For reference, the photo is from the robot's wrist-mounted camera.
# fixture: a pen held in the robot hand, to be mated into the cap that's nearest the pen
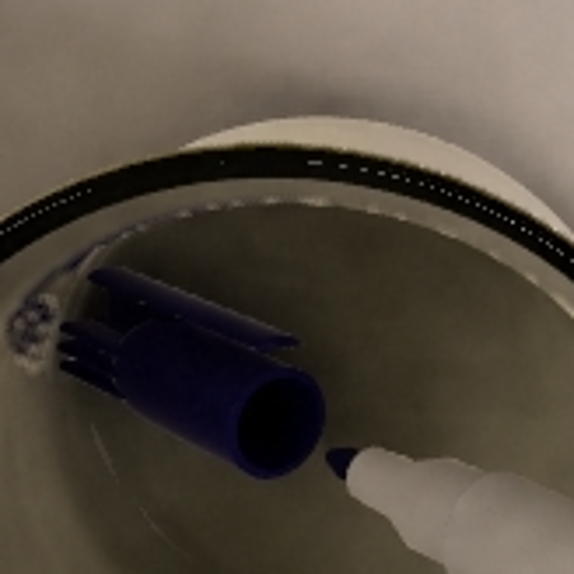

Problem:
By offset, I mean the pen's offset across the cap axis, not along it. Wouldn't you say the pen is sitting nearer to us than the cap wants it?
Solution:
Yes

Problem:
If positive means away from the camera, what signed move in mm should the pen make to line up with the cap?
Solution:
+3 mm
